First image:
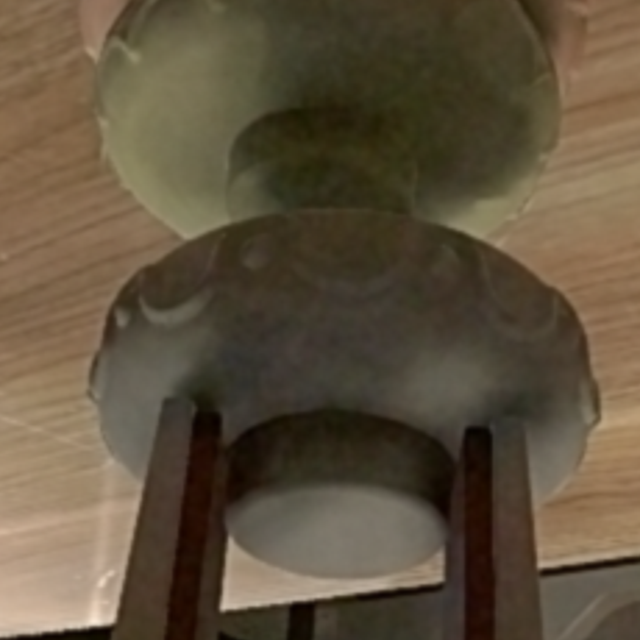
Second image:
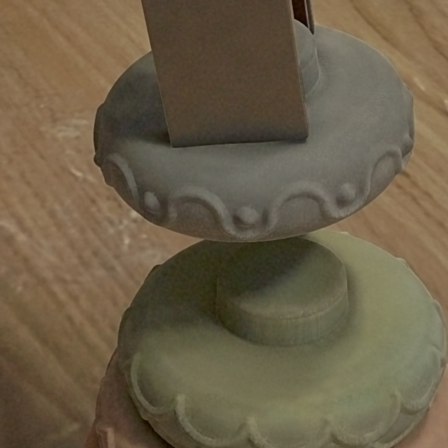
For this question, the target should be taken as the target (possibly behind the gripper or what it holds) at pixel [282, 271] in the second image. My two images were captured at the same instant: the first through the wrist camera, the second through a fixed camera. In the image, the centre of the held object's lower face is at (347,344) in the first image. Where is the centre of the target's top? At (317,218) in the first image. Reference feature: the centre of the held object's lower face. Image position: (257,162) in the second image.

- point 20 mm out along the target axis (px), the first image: (306,343)
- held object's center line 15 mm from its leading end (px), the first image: (341,448)
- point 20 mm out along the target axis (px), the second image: (281,189)
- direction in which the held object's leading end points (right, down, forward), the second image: [0.10, 0.82, 0.56]
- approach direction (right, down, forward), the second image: [0.03, 0.82, 0.57]
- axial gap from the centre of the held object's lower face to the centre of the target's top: 22.6 mm
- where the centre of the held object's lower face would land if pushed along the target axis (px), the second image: (259,254)
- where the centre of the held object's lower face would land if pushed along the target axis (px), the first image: (356,199)

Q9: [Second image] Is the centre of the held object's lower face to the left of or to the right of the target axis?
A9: left

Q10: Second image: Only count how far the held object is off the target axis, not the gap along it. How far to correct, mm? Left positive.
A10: -4.4 mm

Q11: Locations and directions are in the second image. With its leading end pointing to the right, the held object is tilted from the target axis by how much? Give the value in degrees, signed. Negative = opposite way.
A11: 4

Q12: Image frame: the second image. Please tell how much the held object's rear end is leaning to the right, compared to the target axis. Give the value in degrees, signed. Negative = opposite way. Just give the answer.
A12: -4

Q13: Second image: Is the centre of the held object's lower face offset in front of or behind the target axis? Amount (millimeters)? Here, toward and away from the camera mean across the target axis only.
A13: 5.4 mm behind

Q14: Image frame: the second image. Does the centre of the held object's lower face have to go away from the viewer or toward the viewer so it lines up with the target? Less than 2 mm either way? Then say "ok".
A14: toward
